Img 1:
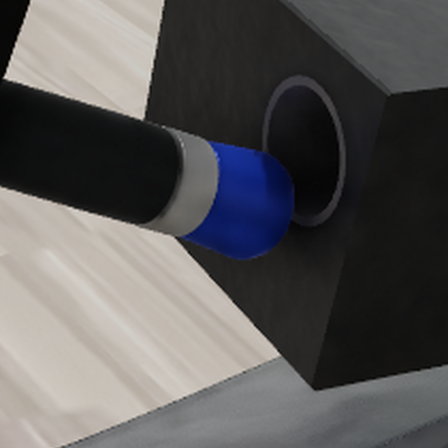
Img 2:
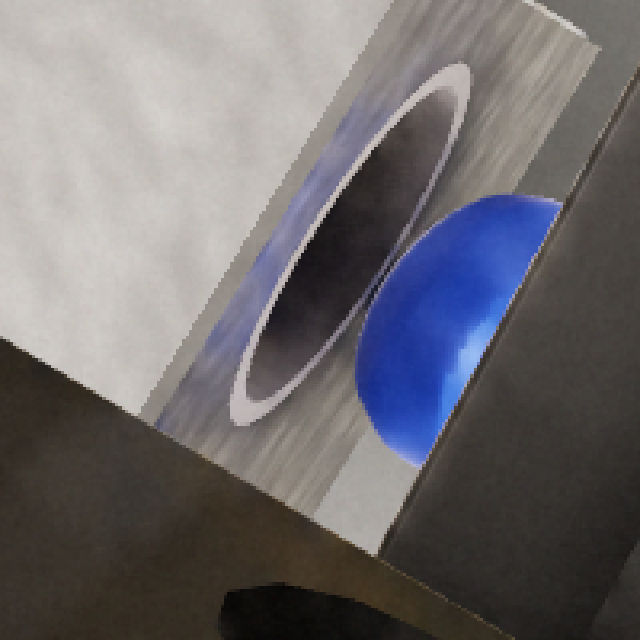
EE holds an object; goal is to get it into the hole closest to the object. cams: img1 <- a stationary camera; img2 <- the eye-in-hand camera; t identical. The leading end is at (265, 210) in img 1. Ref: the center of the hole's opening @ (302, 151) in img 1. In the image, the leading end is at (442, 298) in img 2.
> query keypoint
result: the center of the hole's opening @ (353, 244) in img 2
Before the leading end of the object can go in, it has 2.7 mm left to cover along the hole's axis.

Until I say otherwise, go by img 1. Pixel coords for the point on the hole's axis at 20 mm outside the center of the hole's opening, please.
(142, 172)
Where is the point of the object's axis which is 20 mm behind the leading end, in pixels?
(123, 168)
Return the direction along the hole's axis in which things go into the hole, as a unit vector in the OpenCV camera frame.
[0.86, -0.21, 0.46]
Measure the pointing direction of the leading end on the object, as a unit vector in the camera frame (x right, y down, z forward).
[0.77, 0.10, 0.63]
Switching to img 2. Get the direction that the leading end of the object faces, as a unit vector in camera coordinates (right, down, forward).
[-0.76, -0.51, 0.41]
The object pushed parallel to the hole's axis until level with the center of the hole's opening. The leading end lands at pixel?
(385, 263)
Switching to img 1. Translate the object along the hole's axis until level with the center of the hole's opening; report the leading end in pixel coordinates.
(286, 207)
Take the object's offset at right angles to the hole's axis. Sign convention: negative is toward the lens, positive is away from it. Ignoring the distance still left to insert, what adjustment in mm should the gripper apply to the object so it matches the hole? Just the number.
-4.6
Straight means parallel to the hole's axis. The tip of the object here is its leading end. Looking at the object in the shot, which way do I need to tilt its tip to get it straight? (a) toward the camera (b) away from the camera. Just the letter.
a
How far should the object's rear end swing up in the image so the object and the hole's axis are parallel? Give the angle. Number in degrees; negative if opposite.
-19
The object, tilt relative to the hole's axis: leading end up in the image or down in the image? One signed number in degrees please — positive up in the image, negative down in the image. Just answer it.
-19
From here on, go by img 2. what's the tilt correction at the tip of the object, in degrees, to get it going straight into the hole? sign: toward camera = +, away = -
+20°
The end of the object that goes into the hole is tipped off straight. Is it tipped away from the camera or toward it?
away
